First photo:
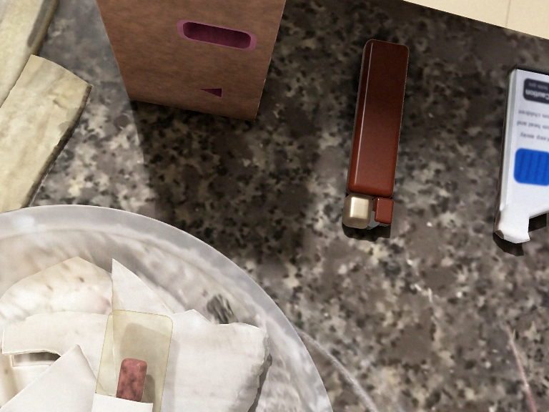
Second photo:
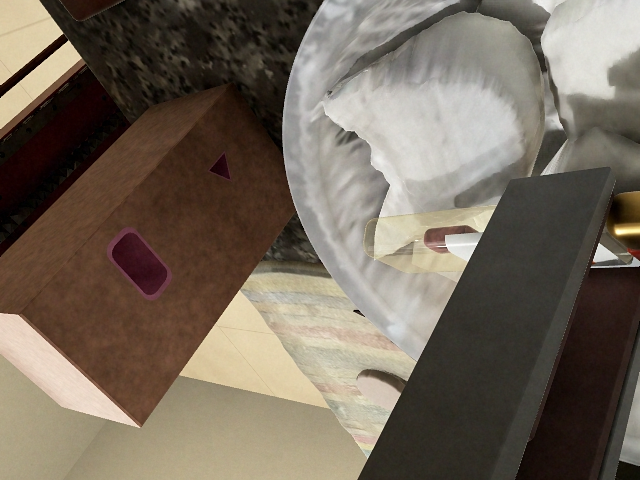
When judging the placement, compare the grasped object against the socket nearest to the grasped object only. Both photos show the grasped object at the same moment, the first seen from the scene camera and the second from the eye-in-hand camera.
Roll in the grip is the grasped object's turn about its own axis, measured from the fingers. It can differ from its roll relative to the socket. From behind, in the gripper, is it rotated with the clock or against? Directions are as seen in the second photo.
against
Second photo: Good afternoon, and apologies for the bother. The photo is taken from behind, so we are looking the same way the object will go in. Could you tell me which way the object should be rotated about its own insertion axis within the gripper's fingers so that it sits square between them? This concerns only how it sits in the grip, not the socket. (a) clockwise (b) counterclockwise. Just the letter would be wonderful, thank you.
a
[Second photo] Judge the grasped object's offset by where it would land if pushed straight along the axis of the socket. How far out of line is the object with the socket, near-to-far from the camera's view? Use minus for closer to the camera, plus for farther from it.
+15 mm
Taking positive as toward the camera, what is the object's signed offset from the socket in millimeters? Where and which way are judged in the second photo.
-15 mm
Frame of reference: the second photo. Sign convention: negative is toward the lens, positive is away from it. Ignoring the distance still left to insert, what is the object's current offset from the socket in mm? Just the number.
15
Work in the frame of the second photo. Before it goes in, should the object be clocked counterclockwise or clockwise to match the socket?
clockwise
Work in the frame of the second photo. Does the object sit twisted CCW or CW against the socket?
It sits twisted 27.6° CCW.
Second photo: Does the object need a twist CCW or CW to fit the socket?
It needs a 27.6° twist CW.
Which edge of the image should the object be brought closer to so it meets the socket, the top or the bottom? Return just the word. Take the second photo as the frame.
bottom
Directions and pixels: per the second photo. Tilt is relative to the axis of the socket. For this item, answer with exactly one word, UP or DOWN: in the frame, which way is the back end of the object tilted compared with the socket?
UP
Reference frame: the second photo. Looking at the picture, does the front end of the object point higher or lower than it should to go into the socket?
lower
